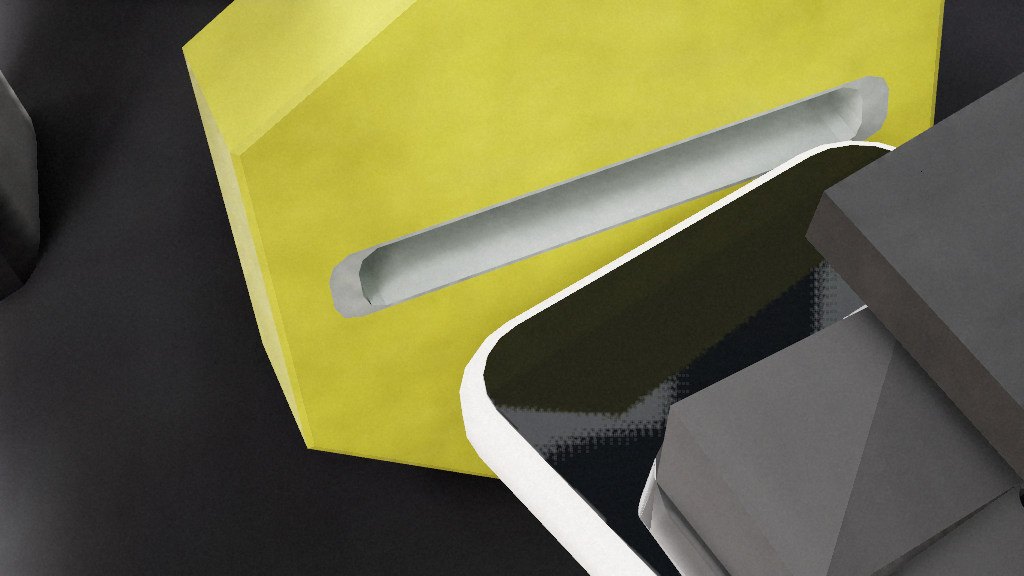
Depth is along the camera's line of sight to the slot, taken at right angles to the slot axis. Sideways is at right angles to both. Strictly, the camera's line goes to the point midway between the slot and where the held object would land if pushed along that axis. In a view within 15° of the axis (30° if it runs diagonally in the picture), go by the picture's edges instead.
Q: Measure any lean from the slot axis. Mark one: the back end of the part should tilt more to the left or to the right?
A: left

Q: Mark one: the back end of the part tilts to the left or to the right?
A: right

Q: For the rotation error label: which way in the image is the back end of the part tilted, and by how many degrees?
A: Right, 13°
